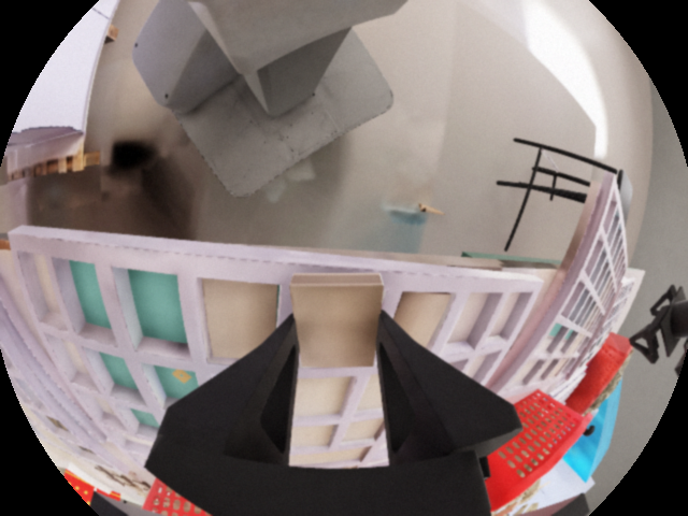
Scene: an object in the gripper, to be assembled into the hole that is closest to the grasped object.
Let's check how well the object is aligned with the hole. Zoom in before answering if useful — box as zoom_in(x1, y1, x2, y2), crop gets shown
zoom_in(170, 200, 450, 480)
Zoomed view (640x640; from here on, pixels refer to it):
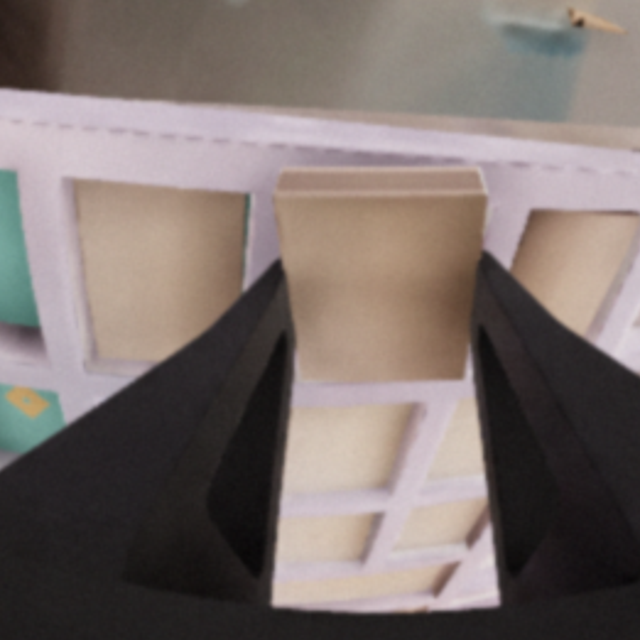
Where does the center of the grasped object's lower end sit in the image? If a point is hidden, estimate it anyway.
(381, 271)
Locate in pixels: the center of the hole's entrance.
(387, 304)
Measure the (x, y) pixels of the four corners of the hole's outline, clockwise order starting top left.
(319, 197), (495, 206), (437, 380), (292, 384)
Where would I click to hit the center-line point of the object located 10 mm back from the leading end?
(381, 304)
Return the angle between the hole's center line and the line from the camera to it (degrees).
43 degrees
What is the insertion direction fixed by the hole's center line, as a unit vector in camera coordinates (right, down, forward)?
[-0.24, -0.39, 0.89]
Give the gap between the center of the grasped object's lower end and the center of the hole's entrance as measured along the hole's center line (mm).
6.9 mm
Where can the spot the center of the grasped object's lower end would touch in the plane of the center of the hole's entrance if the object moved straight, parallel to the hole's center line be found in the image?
(375, 253)
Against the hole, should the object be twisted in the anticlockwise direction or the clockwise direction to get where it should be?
clockwise
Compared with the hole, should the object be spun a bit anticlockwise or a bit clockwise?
clockwise
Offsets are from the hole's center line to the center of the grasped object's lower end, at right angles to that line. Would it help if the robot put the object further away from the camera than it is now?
Yes
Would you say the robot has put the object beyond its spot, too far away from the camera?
No
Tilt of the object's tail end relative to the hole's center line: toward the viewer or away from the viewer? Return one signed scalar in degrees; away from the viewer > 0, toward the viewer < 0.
+1
